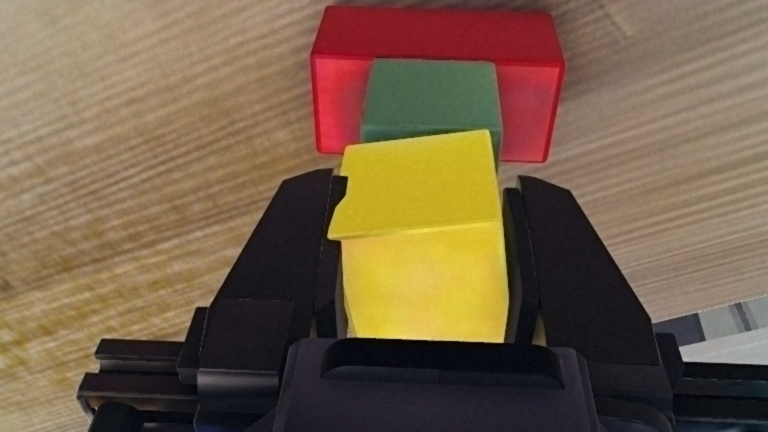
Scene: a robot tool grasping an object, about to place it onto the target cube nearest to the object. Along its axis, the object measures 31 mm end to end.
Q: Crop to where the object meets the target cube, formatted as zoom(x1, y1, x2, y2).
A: zoom(290, 50, 580, 340)
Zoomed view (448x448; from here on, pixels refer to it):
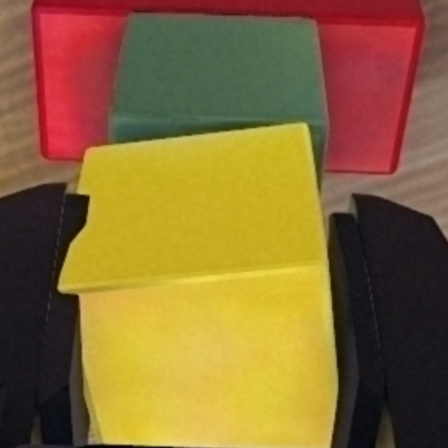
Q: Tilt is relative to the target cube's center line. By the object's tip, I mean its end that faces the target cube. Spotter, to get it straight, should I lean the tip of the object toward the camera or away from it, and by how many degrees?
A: Toward the camera, 4°
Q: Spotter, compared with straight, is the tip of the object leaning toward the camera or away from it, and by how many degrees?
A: Away from the camera, 4°
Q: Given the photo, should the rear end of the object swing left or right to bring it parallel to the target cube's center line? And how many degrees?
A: Left, 1°
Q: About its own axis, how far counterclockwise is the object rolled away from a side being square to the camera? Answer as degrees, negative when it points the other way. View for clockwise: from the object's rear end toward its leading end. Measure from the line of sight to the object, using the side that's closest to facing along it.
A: 8
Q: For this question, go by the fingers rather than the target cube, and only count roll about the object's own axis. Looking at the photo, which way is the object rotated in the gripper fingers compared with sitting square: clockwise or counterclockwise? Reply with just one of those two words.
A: counterclockwise
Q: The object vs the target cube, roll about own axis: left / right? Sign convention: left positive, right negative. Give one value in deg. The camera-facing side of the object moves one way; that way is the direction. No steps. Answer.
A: 10
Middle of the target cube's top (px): [213, 210]
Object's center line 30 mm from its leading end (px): [207, 375]
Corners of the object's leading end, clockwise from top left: [84, 145], [308, 119], [323, 299], [123, 318]
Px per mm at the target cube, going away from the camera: 5.8
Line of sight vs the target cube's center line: 37°
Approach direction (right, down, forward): [0.07, -0.64, 0.77]
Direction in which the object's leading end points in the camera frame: [0.06, -0.58, 0.81]
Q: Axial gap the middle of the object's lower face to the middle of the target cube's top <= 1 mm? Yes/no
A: No
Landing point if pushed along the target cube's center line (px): [209, 207]
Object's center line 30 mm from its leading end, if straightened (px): [203, 389]
